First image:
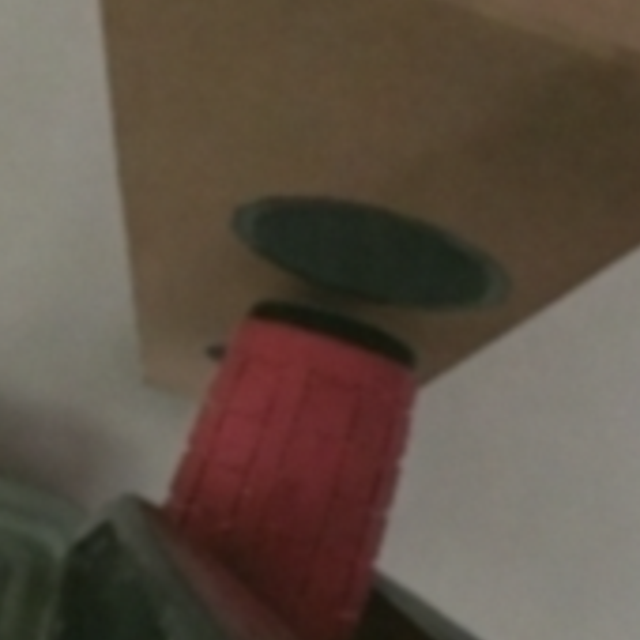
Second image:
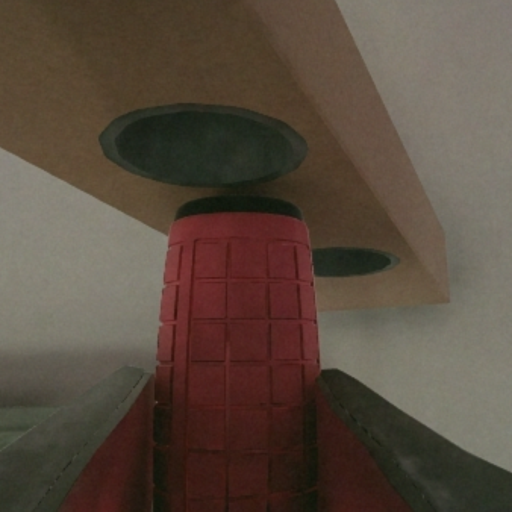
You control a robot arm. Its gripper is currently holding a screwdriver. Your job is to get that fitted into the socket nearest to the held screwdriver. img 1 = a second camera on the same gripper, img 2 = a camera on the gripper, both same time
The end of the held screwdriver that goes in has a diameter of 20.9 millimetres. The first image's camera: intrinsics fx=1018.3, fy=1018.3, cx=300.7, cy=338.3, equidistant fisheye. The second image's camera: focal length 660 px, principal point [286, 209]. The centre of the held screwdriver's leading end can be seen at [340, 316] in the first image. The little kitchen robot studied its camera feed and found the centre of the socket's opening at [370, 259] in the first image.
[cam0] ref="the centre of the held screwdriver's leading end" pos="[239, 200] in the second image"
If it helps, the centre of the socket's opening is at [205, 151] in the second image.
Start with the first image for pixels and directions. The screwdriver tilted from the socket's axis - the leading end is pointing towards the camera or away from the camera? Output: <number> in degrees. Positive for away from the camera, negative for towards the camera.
-7
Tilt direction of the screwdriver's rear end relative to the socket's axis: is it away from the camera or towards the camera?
Away
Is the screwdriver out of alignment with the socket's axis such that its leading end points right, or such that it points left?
Right
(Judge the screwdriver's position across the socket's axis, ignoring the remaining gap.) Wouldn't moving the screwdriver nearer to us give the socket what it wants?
Yes
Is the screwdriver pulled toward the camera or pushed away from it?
pushed
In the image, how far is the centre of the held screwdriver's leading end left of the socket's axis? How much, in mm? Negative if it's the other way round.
1.4
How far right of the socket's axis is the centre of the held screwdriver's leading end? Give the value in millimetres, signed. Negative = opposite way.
-1.4
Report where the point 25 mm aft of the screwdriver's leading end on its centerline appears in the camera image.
[262, 556]
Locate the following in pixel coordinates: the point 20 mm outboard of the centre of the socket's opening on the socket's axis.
[312, 475]
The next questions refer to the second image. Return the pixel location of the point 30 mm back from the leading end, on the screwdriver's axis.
[238, 423]
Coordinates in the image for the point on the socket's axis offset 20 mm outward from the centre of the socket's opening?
[199, 308]
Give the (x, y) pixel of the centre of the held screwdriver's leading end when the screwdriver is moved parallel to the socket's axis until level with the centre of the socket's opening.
[239, 181]
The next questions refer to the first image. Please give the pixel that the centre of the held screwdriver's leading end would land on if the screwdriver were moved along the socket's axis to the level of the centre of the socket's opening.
[347, 290]
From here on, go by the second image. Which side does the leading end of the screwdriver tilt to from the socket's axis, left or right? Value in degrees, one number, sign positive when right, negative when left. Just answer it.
-1
